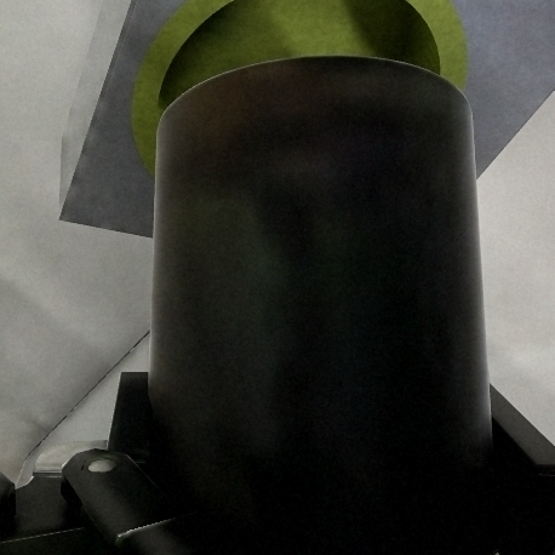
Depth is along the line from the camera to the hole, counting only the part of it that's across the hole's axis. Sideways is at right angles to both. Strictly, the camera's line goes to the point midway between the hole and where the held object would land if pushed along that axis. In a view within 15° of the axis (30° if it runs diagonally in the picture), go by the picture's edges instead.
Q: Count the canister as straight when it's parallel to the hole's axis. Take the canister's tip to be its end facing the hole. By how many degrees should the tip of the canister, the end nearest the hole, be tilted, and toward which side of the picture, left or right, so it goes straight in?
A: 13.8° to the left
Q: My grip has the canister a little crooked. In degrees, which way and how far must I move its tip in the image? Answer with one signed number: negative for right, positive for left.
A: 13.8°
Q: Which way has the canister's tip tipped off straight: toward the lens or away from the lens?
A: Toward the lens, by 26.2°.
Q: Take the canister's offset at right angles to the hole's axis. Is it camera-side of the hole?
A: Yes.
